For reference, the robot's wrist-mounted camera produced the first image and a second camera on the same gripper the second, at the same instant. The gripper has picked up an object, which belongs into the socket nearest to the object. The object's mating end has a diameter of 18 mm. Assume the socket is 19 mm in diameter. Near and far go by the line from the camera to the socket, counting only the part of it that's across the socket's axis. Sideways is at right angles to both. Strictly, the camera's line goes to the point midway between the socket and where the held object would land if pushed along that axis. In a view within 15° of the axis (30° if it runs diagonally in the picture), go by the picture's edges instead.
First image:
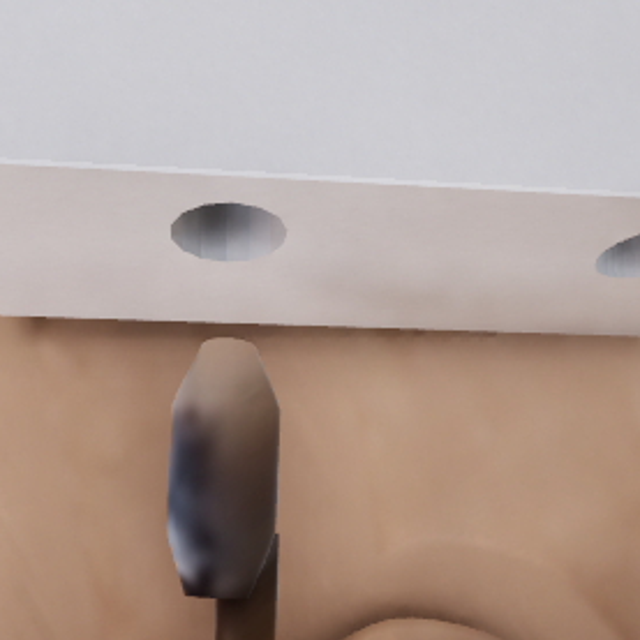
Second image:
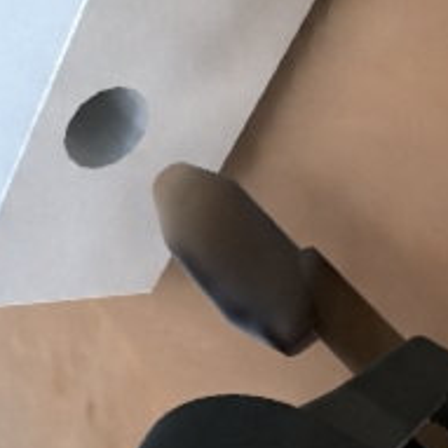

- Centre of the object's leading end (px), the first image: (228, 346)
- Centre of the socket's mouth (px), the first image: (228, 234)
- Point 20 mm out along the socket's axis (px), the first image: (228, 354)
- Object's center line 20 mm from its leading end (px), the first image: (224, 466)
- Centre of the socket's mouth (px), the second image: (108, 128)
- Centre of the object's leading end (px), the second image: (171, 180)
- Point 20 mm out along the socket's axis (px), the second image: (164, 189)
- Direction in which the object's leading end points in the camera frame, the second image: [-0.63, -0.66, 0.42]
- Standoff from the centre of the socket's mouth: 17.4 mm
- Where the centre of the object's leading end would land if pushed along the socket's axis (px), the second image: (122, 129)
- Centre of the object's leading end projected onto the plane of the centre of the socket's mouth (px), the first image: (228, 245)
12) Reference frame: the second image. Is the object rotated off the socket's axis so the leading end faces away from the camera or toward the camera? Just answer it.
Toward
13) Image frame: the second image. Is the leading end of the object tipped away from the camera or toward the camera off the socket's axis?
Toward
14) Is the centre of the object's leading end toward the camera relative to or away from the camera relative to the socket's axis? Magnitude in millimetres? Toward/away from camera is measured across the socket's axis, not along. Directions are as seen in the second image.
3.1 mm away
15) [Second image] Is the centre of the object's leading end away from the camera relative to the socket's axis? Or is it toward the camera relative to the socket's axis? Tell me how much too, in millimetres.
3.1 mm away
